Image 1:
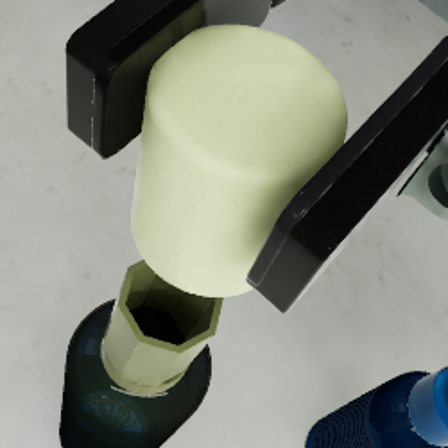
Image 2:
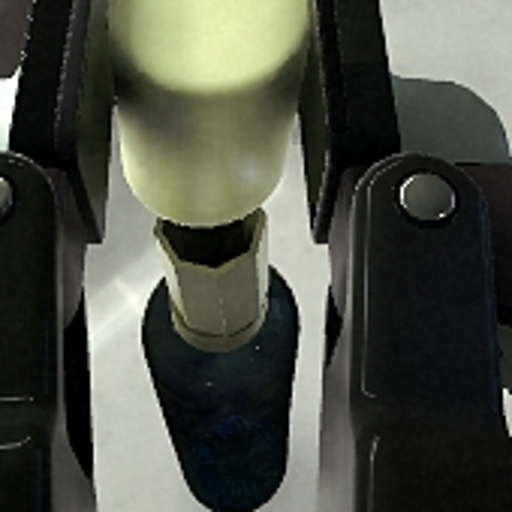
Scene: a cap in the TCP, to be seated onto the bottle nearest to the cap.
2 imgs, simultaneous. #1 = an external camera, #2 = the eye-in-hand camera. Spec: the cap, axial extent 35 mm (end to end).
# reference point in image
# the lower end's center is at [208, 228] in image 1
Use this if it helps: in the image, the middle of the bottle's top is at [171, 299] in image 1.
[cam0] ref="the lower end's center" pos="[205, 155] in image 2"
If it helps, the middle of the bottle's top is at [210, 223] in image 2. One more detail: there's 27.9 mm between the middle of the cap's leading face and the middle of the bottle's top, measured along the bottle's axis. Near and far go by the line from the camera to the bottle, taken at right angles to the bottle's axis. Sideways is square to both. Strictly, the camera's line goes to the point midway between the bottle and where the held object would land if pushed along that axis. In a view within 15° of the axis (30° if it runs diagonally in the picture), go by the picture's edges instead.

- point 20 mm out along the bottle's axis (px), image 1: [193, 261]
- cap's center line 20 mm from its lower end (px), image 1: [235, 160]
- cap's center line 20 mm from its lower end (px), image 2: [204, 80]
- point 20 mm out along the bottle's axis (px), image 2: [202, 167]
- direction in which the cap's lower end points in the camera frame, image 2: [-0.02, 0.52, 0.85]
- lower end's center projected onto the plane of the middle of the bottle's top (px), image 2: [216, 236]
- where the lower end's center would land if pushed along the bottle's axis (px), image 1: [176, 287]
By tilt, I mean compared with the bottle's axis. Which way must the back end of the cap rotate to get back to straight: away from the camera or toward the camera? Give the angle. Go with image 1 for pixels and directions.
Toward the camera, 3°
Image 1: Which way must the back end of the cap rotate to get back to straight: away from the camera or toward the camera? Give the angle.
Toward the camera, 3°
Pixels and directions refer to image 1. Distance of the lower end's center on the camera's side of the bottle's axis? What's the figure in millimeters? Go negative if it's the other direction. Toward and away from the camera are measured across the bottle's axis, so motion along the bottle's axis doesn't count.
-2.7
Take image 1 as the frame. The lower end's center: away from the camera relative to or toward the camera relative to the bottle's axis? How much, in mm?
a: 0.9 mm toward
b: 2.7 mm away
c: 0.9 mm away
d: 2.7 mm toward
b
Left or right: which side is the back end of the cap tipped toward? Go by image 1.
Left
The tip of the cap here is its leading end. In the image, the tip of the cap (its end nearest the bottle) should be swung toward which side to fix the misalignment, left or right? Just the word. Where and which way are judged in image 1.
left
